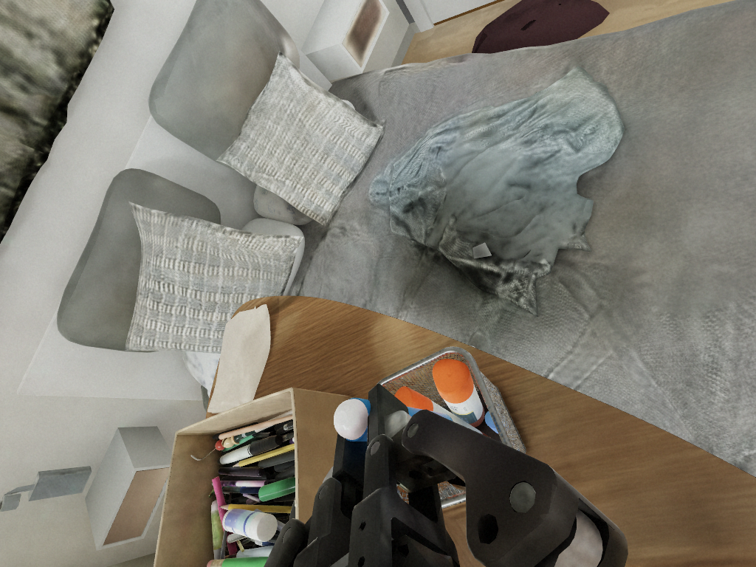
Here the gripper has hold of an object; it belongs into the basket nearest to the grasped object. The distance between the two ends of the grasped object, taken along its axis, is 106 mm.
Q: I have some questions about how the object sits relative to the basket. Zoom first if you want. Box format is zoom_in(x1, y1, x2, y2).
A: zoom_in(300, 240, 620, 560)
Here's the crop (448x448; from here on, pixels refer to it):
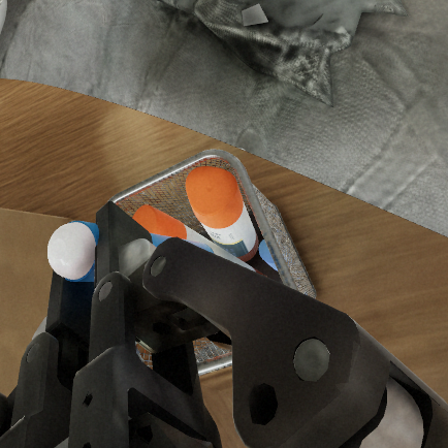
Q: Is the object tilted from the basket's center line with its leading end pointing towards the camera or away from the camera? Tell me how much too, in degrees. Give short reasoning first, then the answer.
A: If it were straight, the object would be seen about 24° from end-on
It's seen about 24° from end-on
Its back end leans 24 - 24 = 0°
Answer: 0°
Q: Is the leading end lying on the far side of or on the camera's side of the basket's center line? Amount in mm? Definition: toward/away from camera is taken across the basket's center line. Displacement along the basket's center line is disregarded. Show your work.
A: Leading end at (199, 261), basket at (185, 260)
Gap along the axis ≈ 20.4 mm
Pushed straight in, it lands at (216, 262)
Its miss has a component of 30.6 px towards the camera
Scale that way ≈ 1.79 px/mm
Offset = 30.6 / 1.79 = 17.1 mm
Answer: 17.1 mm to the camera's side
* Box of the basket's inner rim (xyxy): [99, 147, 305, 382]
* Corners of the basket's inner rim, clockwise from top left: (99, 209), (225, 147), (305, 330), (142, 382)
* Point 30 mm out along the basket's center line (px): (158, 258)
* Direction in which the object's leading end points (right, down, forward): [0.56, 0.36, 0.75]
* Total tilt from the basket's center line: 1°
